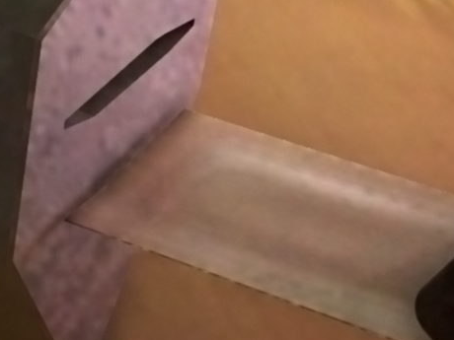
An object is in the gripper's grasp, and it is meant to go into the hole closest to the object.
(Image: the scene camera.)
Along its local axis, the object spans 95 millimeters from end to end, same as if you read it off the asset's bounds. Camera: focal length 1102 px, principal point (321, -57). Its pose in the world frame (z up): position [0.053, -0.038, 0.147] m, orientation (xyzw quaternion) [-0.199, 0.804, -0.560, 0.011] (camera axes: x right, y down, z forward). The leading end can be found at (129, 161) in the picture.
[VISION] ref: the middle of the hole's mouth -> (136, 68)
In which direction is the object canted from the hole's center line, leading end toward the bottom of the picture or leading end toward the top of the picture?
Down

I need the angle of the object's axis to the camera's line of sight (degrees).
66.6°

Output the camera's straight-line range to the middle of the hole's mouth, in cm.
16.7 cm

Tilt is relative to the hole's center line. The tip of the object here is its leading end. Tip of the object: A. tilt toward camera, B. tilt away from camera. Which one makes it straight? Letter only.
A

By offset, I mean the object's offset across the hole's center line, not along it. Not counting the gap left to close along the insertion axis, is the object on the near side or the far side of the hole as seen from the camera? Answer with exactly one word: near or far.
far

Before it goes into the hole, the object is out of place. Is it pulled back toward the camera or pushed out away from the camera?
Pushed out

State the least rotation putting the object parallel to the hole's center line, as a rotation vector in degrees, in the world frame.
[0, -5, 2]

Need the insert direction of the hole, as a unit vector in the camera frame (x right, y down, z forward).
[-0.92, -0.31, 0.24]

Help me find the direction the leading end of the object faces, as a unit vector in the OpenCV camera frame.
[-0.92, -0.24, 0.30]

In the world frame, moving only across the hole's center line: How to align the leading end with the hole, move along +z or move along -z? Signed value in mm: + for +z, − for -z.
16.4

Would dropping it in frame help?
No

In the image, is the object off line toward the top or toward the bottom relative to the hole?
Toward the bottom

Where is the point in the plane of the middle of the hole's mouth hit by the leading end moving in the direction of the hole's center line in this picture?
(122, 158)

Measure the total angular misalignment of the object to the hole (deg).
5.0°
